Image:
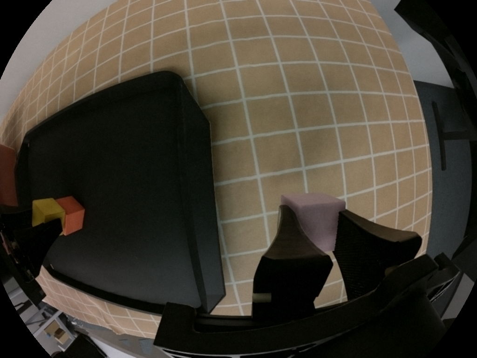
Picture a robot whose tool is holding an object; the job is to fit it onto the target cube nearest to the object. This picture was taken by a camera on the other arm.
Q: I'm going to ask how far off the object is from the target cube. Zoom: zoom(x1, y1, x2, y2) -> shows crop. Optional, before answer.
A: zoom(10, 170, 110, 270)
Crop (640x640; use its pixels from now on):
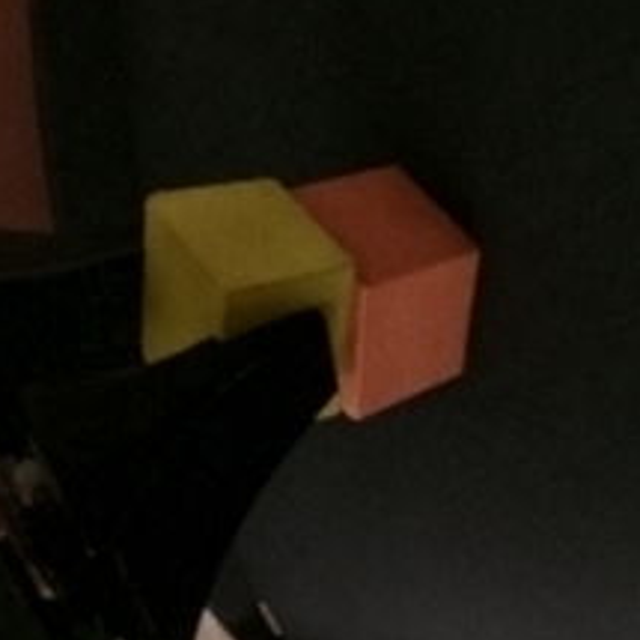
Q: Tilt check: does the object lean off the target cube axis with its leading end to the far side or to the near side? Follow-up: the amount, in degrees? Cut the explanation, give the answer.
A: 4° to the far side
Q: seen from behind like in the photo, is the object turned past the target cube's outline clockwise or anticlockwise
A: anticlockwise
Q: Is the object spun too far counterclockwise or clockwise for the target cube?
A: Counterclockwise
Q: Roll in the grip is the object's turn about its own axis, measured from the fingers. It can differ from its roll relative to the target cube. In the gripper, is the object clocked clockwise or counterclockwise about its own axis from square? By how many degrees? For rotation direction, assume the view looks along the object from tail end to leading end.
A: 1° clockwise
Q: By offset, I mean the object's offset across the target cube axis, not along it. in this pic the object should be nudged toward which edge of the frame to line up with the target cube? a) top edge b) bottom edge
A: b
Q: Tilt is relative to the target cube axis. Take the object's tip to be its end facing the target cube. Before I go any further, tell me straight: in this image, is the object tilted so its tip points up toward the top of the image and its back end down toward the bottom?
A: No
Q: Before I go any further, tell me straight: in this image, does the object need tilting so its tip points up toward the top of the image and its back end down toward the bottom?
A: Yes
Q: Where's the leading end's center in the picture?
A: (305, 294)
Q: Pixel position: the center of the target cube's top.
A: (314, 307)
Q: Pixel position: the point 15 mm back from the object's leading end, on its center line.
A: (251, 306)
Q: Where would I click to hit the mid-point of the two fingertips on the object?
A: (277, 296)
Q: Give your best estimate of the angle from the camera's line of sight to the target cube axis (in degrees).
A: 61
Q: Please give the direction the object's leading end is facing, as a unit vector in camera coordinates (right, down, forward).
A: [-0.04, -0.01, 1.00]
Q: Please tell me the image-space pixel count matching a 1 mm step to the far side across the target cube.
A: 2.0
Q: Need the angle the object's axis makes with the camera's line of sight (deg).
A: 57
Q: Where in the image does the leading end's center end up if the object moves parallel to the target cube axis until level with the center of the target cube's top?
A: (314, 290)
